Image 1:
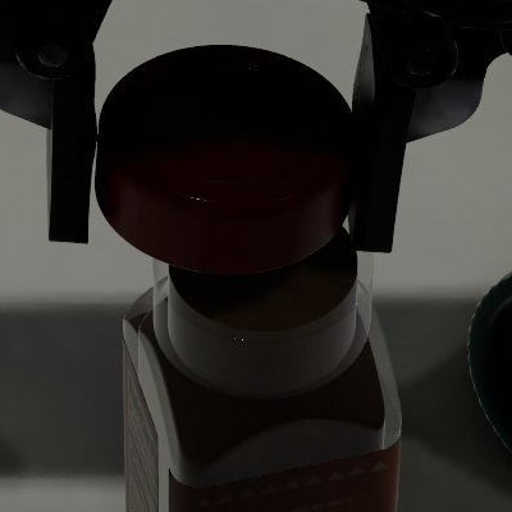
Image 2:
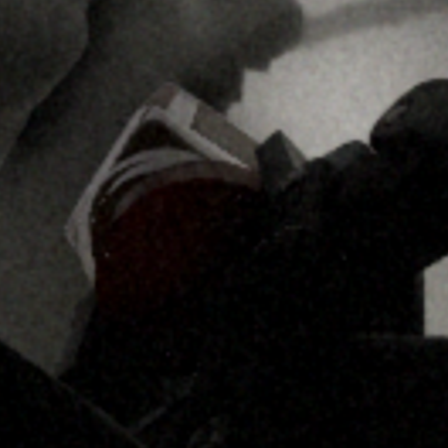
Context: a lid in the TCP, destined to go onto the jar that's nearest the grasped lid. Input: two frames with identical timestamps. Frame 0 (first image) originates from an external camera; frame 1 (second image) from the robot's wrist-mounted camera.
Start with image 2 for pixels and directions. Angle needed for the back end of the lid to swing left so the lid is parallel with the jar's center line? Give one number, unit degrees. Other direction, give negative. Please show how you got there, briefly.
Leading end at [205, 260]
10 mm back along its center line: [204, 278]
If it were straight, that would be at [204, 274]
The difference has a component of 1.0 px right
At about 4.94 px/mm, that's 1.0 / 4.94 = 0.2 mm
Its back end leans asin(0.2 / 10) = 1° that way, so its leading end points left
Final answer: 1
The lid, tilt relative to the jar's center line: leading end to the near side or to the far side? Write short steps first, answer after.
If it were straight, the lid would be seen about 17° from end-on
It's seen about 22° from end-on
Its back end leans 22 - 17 = 5° to the far side, so its leading end points to the near side
Final answer: near side
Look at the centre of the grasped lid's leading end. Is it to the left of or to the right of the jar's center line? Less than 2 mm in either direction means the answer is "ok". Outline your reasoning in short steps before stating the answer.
Leading end at [205, 260], jar at [162, 243]
Gap along the axis ≈ 10.7 mm
Pushed straight on, it lands at [206, 246]
Its miss has a component of 43.7 px right
Scale that way ≈ 4.44 px/mm
Offset = 43.7 / 4.44 = 9.8 mm
Final answer: right
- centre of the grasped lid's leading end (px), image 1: [223, 188]
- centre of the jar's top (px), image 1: [263, 260]
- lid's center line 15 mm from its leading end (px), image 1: [228, 122]
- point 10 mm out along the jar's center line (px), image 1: [264, 220]
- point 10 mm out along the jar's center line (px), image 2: [159, 256]
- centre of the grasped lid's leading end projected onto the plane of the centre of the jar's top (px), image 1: [222, 231]
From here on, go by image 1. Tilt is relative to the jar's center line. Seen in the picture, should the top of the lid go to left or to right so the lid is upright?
left
